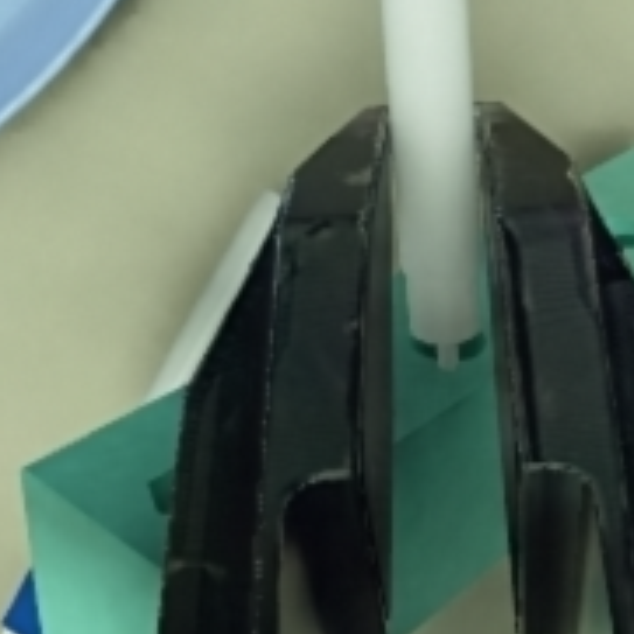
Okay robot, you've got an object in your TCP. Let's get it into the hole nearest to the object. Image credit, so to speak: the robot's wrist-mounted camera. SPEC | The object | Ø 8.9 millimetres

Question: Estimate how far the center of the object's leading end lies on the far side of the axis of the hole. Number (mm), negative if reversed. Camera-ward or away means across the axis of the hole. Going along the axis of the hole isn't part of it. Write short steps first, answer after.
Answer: Leading end at (448, 369), hole at (446, 339)
Gap along the axis ≈ 1.6 mm
Pushed straight in, it lands at (447, 381)
Its miss has a component of 41.5 px nearer to the camera
Scale that way ≈ 4.51 px/mm
Offset = 41.5 / 4.51 = 9.2 mm
Final answer: -9.2

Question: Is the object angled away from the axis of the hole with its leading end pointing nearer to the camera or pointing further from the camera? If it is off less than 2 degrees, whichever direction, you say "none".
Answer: none

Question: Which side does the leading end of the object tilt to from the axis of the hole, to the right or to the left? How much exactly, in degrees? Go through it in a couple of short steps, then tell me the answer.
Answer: Leading end at (448, 369)
30 mm back along its center line: (432, 123)
If it were straight, that would be at (473, 125)
The difference has a component of 40.5 px to the left
At about 9.63 px/mm, that's 40.5 / 9.63 = 4.2 mm
Its rear end leans asin(4.2 / 30) = 8° that way, so its leading end points to the right
Final answer: 8 degrees right

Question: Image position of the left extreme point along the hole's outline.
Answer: (406, 335)

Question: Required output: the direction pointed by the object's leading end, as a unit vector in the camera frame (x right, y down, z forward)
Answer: [0.05, 0.93, 0.38]

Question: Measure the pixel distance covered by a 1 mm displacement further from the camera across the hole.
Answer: 4.3

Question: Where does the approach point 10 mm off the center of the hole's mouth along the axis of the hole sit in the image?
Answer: (453, 267)

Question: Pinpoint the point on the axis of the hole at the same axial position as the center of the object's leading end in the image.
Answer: (447, 328)
